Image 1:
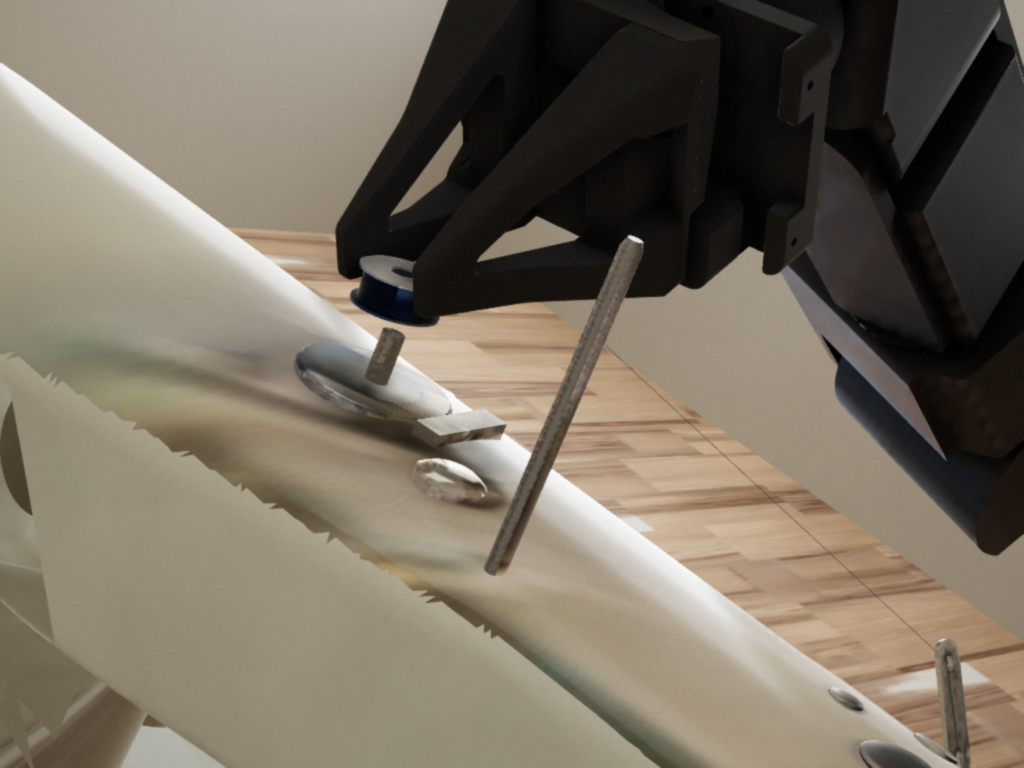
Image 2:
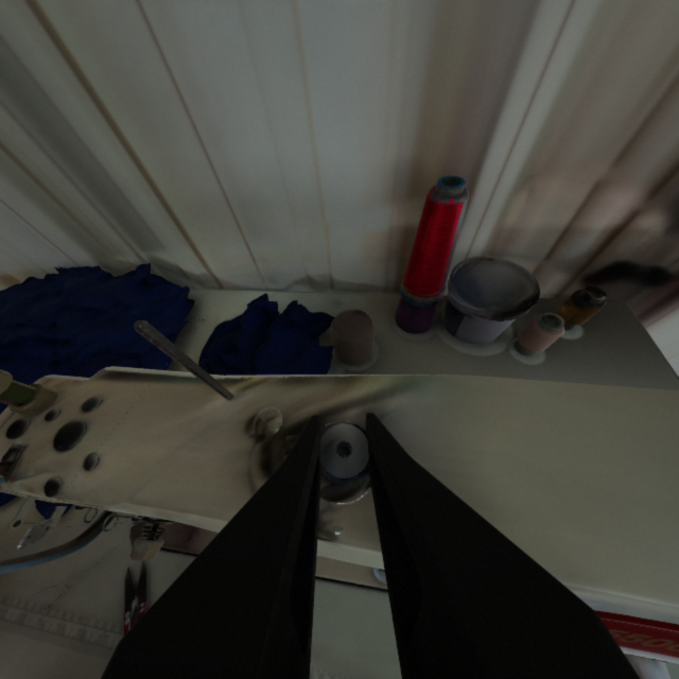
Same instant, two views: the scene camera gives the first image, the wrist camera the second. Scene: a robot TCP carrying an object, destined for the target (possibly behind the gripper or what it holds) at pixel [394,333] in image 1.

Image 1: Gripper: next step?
Swing the object's top 5° to the right, pivoting on its bottom. Shift the object 2.0 mm to the right and 1.7 mm toward the viewer. Then slide it straight on.
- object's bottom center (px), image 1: (394, 308)
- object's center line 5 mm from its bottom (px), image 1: (400, 288)
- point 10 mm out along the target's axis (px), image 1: (409, 294)
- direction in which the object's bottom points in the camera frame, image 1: [-0.29, 0.91, 0.31]
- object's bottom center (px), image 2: (343, 453)
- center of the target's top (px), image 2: (338, 455)
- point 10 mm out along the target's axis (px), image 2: (336, 451)
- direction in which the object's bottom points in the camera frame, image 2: [0.00, 0.58, 0.81]
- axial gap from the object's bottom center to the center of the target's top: 5.0 mm
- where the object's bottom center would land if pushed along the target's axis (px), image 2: (344, 455)
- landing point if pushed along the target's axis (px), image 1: (386, 327)
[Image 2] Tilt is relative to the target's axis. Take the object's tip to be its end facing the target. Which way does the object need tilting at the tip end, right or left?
Right
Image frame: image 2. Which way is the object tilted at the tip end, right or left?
Left
